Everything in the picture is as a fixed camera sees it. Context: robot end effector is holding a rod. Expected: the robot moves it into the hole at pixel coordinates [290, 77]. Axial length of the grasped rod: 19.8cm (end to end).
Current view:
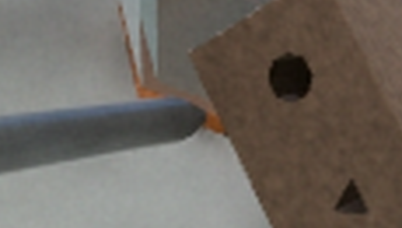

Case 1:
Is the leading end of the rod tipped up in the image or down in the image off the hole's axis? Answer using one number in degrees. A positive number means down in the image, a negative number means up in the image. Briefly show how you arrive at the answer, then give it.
Leading end at [202, 115]
30 mm back along its center line: [69, 135]
If it were straight, that would be at [64, 144]
The difference has a component of 8.3 px up in the image
At about 8.75 px/mm, that's 8.3 / 8.75 = 0.9 mm
Its rear end leans asin(0.9 / 30) = 2° that way, so its leading end points down in the image
Answer: 2

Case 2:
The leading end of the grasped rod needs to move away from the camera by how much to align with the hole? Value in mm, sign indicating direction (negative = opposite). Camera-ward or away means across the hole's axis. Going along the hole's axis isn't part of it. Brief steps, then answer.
Leading end at [202, 115], hole at [290, 77]
Gap along the axis ≈ 8.6 mm
Pushed straight in, it lands at [232, 109]
Its miss has a component of 62.7 px away from the camera
Scale that way ≈ 5.95 px/mm
Offset = 62.7 / 5.95 = 10.5 mm
Answer: -10.5

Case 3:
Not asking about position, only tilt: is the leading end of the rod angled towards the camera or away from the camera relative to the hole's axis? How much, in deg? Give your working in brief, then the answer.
Leading end at [202, 115]
30 mm back along its center line: [69, 135]
If it were straight, that would be at [64, 144]
The difference has a component of 6.5 px towards the camera
At about 7.08 px/mm, that's 6.5 / 7.08 = 0.9 mm
Its rear end leans asin(0.9 / 30) = 2° that way, so its leading end points away from the camera
Answer: away, 2 degrees
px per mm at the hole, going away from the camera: 6.1
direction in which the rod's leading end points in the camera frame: [0.34, 0.00, 0.94]
